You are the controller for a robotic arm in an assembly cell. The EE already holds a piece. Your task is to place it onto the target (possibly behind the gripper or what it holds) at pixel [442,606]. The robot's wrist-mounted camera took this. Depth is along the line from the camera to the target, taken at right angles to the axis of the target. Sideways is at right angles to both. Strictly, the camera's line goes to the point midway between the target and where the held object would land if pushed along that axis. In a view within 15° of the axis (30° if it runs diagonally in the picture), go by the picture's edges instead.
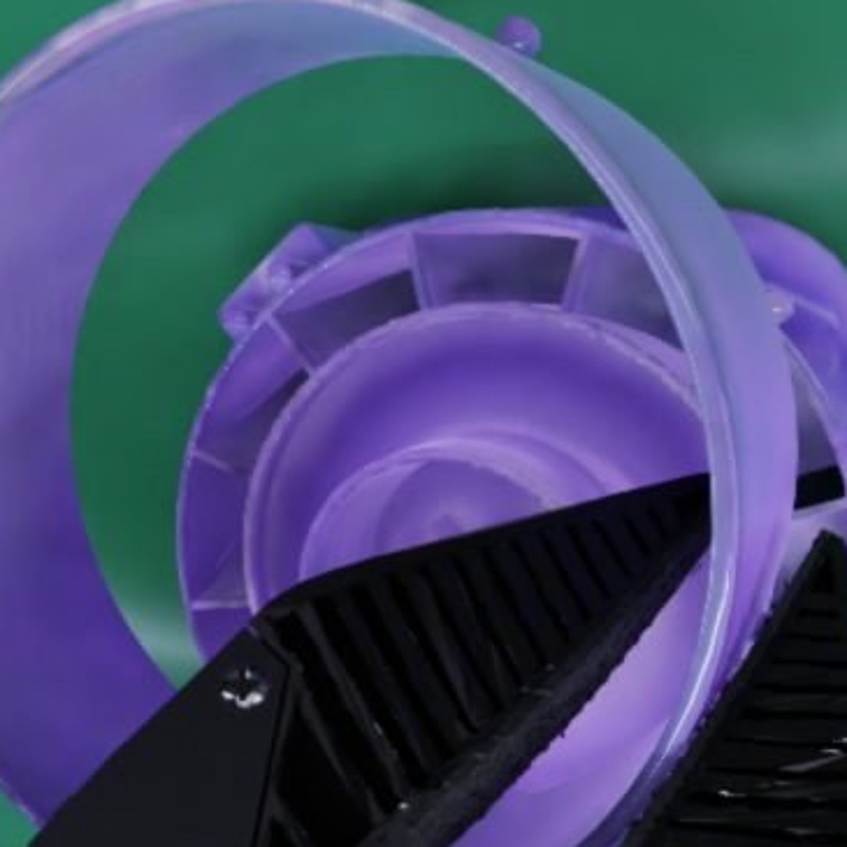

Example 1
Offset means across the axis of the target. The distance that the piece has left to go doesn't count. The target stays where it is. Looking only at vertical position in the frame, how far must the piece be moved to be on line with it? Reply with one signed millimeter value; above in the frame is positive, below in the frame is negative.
-27.4 mm
